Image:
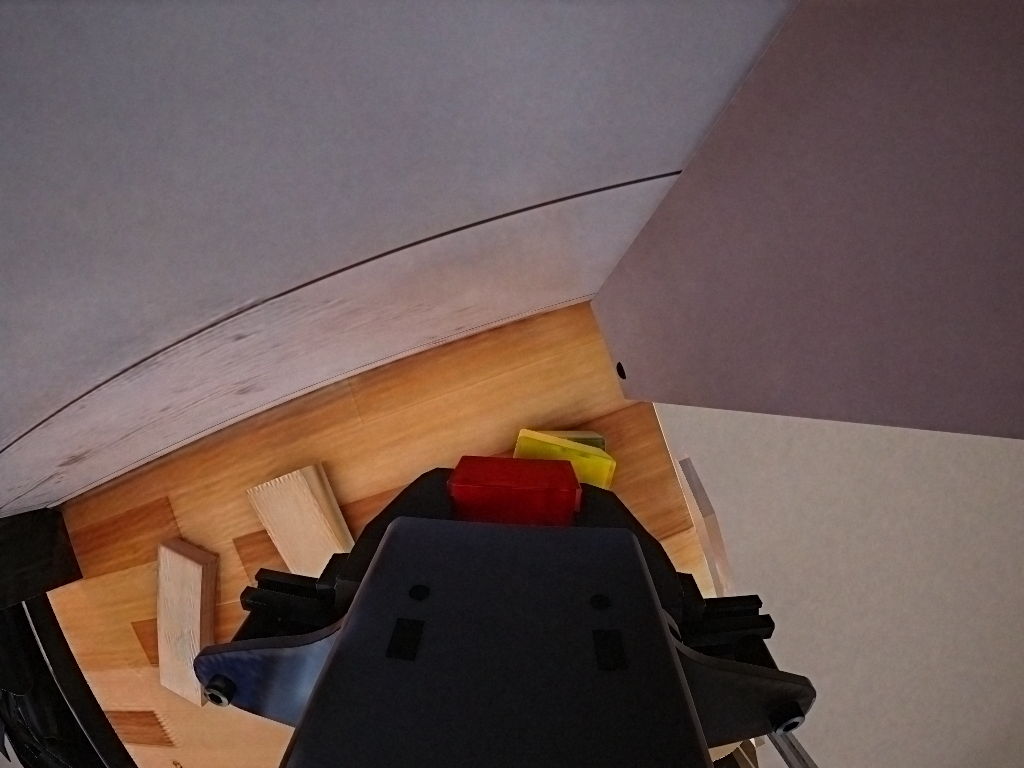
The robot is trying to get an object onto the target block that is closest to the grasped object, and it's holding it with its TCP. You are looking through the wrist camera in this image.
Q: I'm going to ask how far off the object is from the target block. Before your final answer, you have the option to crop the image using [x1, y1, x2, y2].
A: [390, 330, 700, 640]
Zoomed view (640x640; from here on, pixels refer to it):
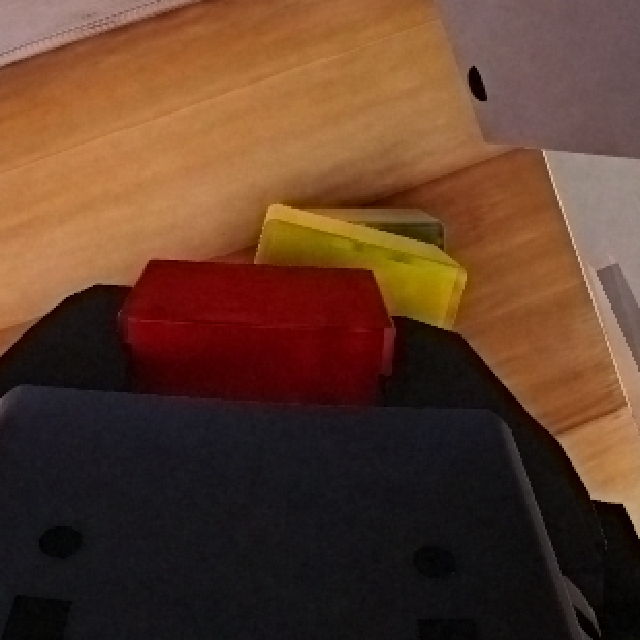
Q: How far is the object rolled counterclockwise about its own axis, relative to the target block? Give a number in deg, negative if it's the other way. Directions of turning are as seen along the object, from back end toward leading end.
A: 12
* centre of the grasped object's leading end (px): [255, 365]
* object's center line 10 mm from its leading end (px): [254, 390]
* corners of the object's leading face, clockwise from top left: [147, 257], [373, 268], [358, 464], [143, 453]
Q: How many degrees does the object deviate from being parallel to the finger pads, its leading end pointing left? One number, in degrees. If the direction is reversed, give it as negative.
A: 0
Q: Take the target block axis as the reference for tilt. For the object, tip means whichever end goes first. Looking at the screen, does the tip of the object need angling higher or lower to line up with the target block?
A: Lower
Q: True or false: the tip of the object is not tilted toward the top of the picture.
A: False
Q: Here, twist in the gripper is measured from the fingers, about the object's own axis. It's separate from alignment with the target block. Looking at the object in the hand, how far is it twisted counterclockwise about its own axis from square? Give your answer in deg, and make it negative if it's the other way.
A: 0
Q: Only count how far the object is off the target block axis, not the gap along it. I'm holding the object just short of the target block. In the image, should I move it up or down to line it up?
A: up
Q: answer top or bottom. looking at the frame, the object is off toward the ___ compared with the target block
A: bottom
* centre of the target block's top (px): [341, 345]
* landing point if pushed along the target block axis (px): [256, 358]
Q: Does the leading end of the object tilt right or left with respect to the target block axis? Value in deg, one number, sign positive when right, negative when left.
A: -1
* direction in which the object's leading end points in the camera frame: [0.02, -0.07, 1.00]
